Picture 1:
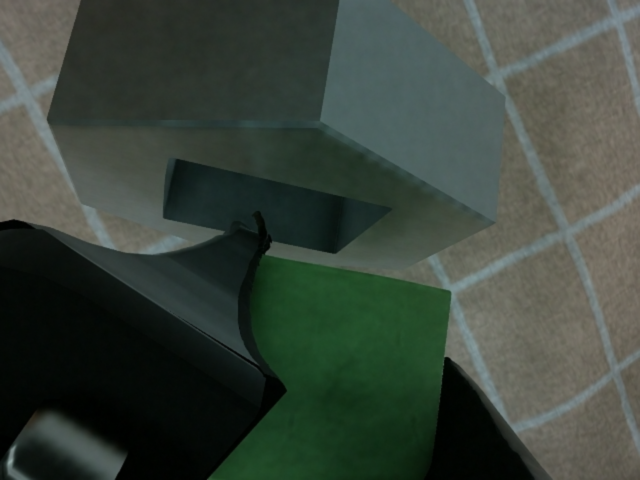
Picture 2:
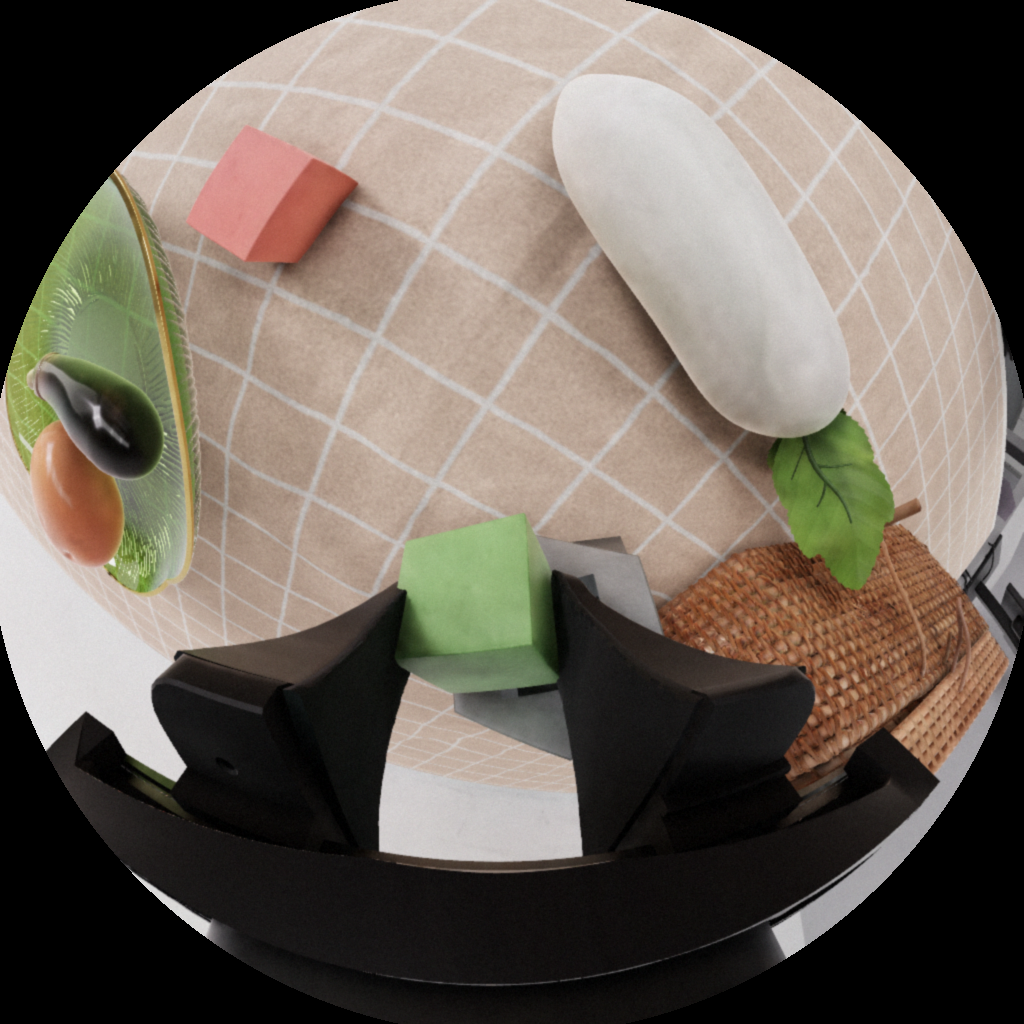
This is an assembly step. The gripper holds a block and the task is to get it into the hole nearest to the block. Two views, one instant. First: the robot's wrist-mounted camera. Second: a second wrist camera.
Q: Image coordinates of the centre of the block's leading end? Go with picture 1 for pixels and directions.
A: (323, 275)
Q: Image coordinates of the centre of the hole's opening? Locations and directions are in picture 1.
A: (265, 213)
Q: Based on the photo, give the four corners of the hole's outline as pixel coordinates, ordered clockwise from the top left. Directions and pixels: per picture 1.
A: (165, 156), (394, 208), (335, 254), (162, 218)
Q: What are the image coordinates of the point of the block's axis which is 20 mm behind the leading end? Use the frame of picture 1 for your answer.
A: (306, 387)
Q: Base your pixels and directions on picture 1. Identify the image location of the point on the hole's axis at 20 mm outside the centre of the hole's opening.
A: (245, 322)
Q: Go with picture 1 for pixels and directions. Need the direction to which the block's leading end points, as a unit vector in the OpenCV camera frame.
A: [0.15, -0.97, 0.19]
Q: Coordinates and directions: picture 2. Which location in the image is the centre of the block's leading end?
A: (504, 636)
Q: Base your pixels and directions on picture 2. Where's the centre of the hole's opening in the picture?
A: (550, 636)
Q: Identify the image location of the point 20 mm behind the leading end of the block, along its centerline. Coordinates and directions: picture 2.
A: (479, 610)
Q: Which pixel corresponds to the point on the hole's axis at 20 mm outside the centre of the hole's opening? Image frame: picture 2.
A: (535, 616)
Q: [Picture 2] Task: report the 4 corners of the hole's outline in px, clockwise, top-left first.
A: (491, 598), (593, 573), (618, 676), (501, 699)
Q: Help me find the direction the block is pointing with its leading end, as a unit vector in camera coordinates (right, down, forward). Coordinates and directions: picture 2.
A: [0.31, 0.62, 0.72]
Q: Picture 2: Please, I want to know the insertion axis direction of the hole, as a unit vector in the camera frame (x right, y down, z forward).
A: [0.29, 0.57, 0.77]
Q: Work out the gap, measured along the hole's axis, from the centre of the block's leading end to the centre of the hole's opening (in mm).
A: 9.2
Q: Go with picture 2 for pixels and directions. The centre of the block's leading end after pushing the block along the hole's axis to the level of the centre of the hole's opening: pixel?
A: (513, 644)
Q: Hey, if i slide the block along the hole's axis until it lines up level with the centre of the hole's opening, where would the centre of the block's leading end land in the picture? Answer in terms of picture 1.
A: (330, 227)
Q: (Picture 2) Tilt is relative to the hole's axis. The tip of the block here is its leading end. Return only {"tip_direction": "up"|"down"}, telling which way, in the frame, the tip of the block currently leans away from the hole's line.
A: {"tip_direction": "down"}
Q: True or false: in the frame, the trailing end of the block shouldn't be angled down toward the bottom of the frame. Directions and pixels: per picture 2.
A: False
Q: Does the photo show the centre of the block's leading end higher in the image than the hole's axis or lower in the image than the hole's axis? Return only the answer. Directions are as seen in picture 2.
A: lower
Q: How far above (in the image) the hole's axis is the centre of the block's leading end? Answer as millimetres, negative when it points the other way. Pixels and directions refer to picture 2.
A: -1.6
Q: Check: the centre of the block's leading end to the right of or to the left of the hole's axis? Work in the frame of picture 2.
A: left
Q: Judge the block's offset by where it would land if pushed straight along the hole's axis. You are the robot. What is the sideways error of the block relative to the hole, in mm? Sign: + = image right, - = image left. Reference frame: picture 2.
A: -12.2 mm
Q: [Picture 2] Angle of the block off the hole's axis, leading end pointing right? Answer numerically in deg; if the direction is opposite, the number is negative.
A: 1
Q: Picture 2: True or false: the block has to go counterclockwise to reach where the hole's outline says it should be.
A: True.
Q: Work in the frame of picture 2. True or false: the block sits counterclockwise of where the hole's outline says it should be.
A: False.
